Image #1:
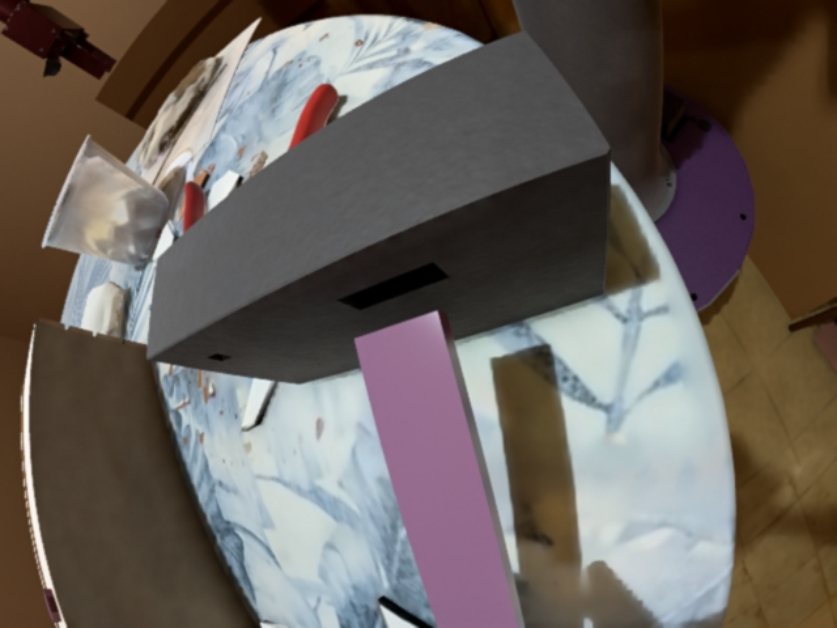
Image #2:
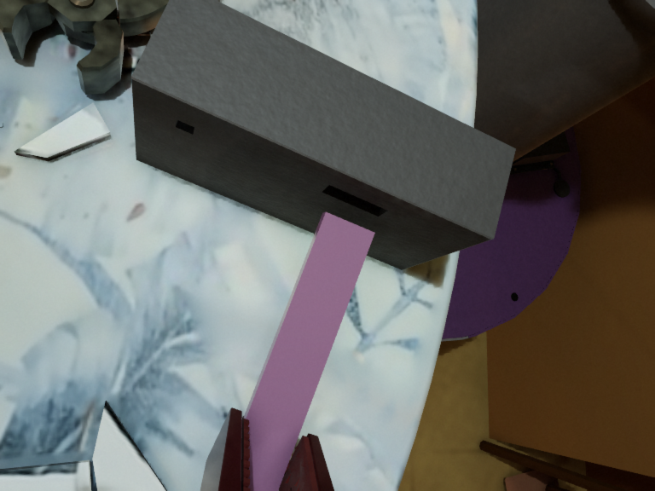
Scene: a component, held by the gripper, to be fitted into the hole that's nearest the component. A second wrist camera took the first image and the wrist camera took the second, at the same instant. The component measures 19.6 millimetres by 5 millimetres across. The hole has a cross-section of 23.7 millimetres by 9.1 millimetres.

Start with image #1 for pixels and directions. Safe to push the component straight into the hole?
Not yet. Tilt the component's tail end 5° left and 10° to the near side, pivoting on its leading end. Then guide it straight in.
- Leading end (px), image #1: (399, 325)
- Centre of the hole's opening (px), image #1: (392, 288)
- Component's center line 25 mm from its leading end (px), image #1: (429, 443)
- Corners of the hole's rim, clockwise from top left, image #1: (336, 300), (432, 262), (450, 277), (360, 310)
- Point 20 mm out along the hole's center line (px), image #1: (407, 379)
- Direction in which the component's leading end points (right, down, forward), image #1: [-0.25, -0.95, 0.17]
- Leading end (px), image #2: (348, 222)
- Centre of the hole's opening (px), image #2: (354, 201)
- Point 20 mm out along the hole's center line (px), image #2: (338, 251)
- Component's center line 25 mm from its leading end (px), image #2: (324, 287)
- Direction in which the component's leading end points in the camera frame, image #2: [0.36, -0.93, 0.10]
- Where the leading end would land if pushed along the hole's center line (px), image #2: (355, 201)
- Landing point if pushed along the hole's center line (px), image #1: (392, 287)
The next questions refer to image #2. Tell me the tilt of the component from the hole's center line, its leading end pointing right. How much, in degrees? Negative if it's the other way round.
3
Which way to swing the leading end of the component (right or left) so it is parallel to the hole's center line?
Left
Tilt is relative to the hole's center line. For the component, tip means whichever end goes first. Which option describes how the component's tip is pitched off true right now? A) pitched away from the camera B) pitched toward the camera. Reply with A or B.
B
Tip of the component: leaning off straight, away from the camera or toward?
Toward
